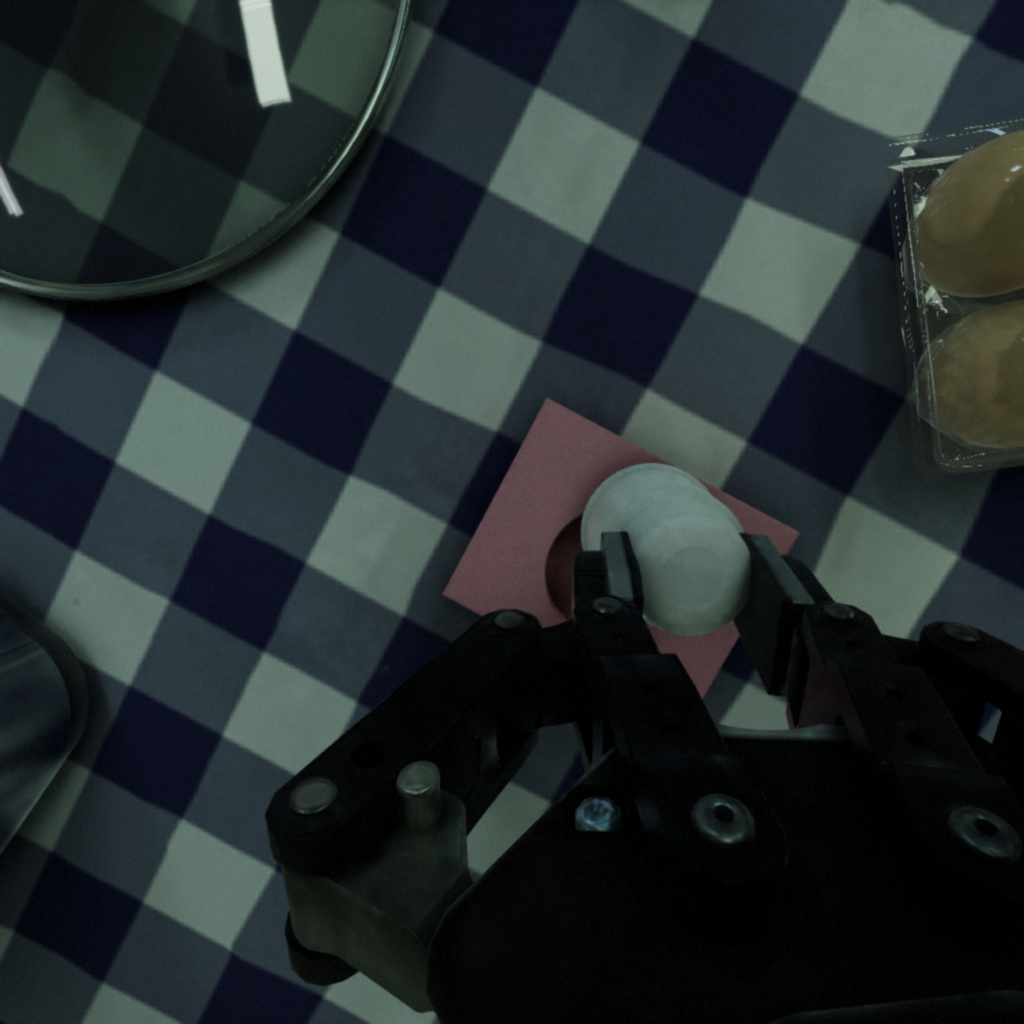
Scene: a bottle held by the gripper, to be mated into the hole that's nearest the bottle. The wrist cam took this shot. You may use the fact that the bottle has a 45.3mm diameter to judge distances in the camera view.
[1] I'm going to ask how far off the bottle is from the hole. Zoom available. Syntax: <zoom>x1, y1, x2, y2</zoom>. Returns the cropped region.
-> <zoom>530, 300, 890, 660</zoom>
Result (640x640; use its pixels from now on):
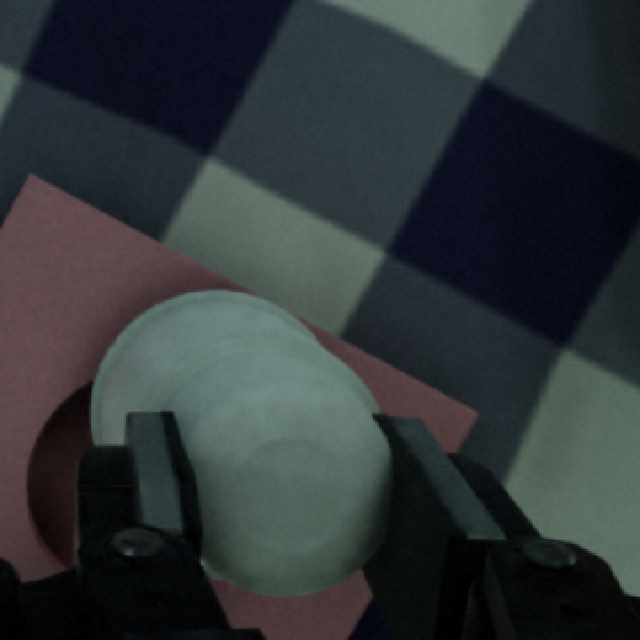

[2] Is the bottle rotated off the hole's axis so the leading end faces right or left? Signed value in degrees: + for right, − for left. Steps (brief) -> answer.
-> Leading end at x=212, y=412
50 mm back along its center line: x=260, y=463
If it were straight, that would be at x=261, y=450
The difference has a component of 0.8 px left
At about 7.06 px/mm, that's 0.8 / 7.06 = 0.1 mm
Its rear end leans asin(0.1 / 50) = 0° that way
Final answer: 0

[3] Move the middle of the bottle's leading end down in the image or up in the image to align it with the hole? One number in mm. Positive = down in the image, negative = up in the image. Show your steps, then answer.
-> Leading end at x=212, y=412, hole at x=150, y=490
Gap along the axis ≈ 3.4 mm
Pushed straight in, it lands at x=210, y=410
Its miss has a component of 80.4 px up in the image
Scale that way ≈ 5.26 px/mm
Offset = 80.4 / 5.26 = 15.3 mm
Final answer: +15.3

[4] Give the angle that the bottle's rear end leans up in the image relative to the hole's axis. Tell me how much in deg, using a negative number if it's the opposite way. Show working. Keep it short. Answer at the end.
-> Leading end at x=212, y=412
50 mm back along its center line: x=260, y=463
If it were straight, that would be at x=261, y=450
The difference has a component of 12.9 px down in the image
At about 6.91 px/mm, that's 12.9 / 6.91 = 1.9 mm
Its rear end leans asin(1.9 / 50) = 2° that way, so its leading end points up in the image
Final answer: -2

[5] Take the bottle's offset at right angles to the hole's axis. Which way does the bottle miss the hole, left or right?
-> right
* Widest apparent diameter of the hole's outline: 251 px
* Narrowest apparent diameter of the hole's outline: 245 px
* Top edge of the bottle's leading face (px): x=215, y=289
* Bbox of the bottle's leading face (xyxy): [90, 290, 336, 531]
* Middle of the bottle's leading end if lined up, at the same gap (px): x=151, y=493
